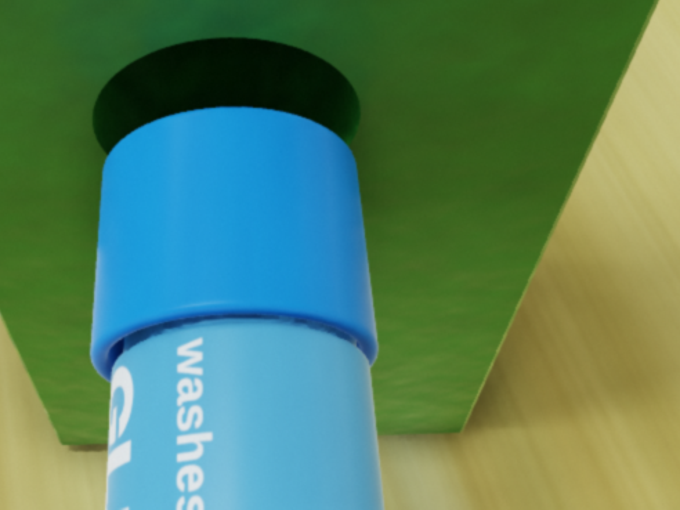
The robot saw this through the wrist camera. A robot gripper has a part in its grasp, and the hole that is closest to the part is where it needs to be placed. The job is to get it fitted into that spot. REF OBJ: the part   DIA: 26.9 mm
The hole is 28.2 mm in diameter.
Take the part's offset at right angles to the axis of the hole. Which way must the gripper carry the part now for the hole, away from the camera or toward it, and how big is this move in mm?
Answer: Toward the camera, 3 mm.
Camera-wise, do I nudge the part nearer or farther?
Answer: nearer
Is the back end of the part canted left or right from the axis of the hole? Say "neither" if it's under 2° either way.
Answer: neither
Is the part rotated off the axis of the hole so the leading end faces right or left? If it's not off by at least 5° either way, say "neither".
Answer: neither
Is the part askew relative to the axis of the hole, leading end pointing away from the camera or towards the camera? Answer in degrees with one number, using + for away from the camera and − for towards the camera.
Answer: -3.3
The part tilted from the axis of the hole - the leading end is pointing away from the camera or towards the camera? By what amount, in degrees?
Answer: Towards, 3.3°
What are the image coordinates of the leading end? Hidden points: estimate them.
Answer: (229, 173)
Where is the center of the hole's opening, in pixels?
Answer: (226, 124)
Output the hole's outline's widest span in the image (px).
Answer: 268 px
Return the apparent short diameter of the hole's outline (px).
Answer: 156 px
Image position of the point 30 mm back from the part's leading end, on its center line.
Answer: (236, 466)
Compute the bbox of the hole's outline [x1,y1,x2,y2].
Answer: [92, 37, 360, 194]
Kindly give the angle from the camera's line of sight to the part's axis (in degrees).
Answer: 59.7°
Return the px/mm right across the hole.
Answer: 9.5
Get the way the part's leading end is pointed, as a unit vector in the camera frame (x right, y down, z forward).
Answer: [-0.01, -0.83, 0.56]
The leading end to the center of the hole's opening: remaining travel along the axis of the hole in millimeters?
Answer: 4 mm
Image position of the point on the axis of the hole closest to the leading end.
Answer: (227, 158)
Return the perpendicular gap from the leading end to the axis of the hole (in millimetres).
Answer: 3 mm
